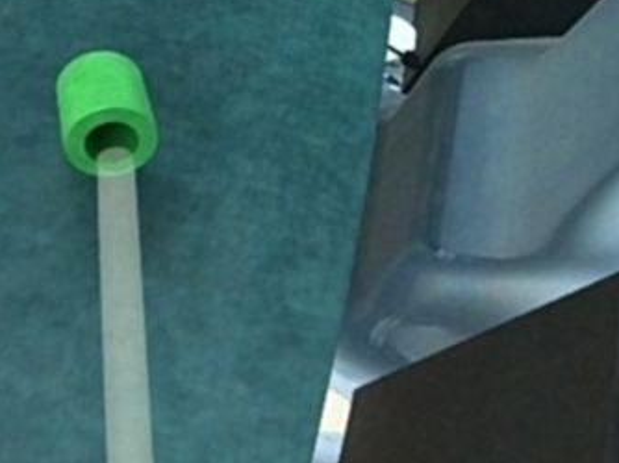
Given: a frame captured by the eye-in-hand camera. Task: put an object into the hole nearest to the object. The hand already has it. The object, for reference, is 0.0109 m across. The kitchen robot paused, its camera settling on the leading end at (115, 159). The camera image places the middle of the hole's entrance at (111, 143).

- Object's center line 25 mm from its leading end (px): (118, 224)
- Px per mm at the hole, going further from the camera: 2.5
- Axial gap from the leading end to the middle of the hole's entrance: 3.0 mm
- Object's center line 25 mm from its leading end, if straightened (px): (127, 217)
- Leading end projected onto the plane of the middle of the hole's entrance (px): (114, 153)
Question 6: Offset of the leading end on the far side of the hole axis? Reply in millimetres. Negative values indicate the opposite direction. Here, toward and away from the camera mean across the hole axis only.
4.4
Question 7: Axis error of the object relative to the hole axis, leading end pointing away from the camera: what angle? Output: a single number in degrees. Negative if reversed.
-5
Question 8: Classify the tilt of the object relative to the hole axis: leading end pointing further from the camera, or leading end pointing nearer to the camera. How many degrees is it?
5° nearer
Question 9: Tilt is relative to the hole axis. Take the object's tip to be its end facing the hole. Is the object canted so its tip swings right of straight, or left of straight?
Right
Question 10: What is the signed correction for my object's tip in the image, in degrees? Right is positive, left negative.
-6°
